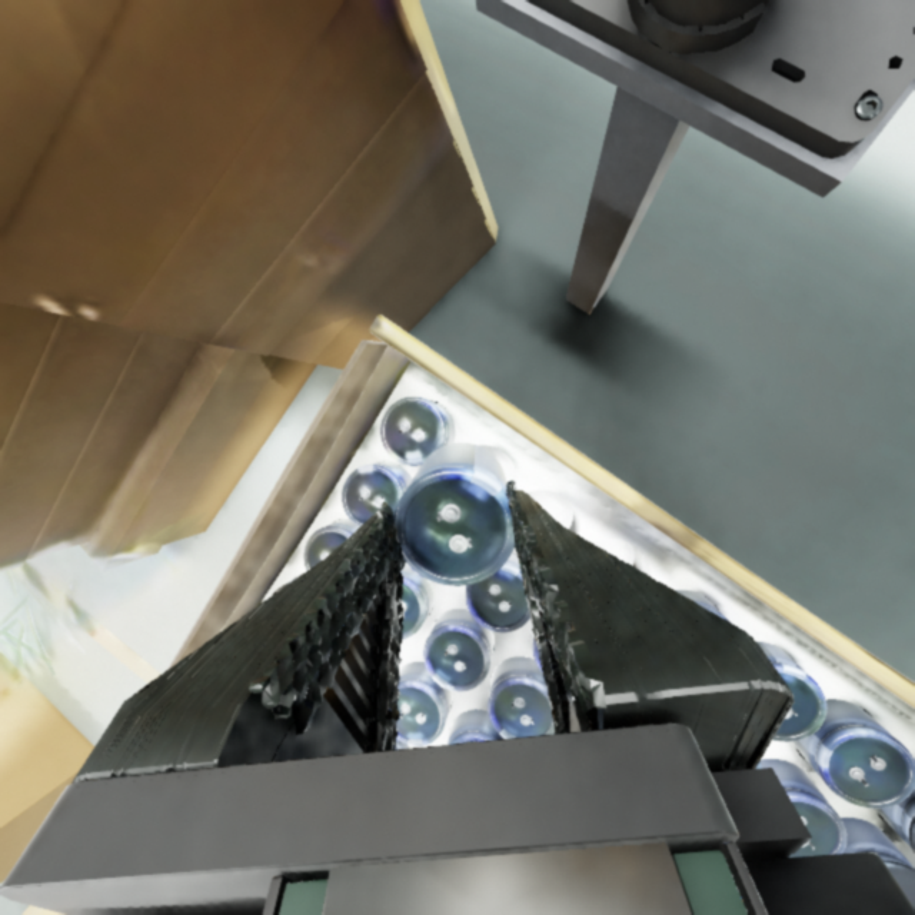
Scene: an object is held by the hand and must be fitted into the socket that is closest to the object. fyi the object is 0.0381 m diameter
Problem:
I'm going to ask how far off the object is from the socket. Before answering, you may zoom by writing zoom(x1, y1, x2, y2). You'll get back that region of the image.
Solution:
zoom(380, 380, 560, 560)
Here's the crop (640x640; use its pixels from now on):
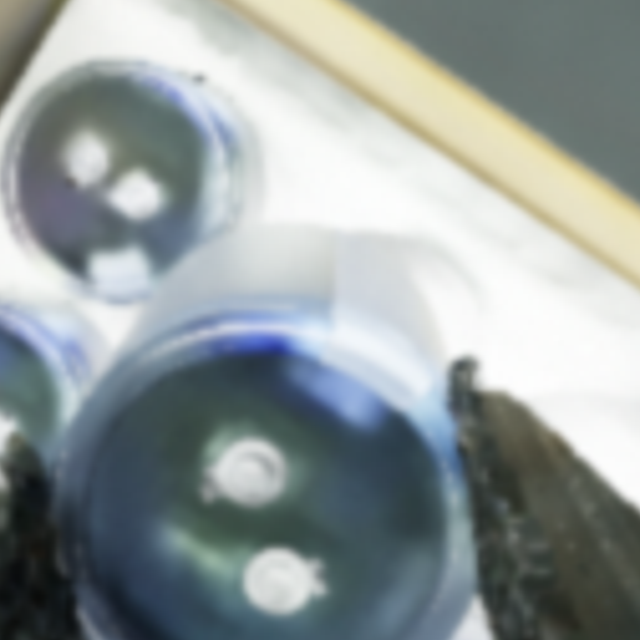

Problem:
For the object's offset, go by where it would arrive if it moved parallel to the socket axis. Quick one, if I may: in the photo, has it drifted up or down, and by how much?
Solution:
Up, 3.3 mm

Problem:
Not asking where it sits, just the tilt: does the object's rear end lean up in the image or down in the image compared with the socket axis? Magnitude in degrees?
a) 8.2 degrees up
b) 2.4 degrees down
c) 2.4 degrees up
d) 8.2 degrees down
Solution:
d

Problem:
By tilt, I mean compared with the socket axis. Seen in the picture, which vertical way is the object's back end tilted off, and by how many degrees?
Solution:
Down, 8.2°

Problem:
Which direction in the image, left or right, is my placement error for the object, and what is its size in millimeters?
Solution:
Left, 1.4 mm

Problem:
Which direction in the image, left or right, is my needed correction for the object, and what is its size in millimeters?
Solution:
Right, 1.4 mm

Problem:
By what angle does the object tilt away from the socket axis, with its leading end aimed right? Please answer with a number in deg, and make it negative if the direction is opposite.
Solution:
-7.8

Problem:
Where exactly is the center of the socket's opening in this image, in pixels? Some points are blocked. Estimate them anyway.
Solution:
(364, 349)

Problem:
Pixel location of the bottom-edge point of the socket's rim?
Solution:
(364, 468)

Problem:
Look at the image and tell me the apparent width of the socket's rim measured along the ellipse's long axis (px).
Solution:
240 px

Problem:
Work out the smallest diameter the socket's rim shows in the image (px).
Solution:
233 px

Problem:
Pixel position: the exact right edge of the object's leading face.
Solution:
(449, 373)

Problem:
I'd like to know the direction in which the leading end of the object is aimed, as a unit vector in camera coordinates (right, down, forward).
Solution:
[0.05, -0.19, 0.98]

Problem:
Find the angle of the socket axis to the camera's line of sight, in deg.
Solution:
9.3 degrees

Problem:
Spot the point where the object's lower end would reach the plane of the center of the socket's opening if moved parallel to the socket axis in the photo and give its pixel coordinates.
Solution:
(355, 329)
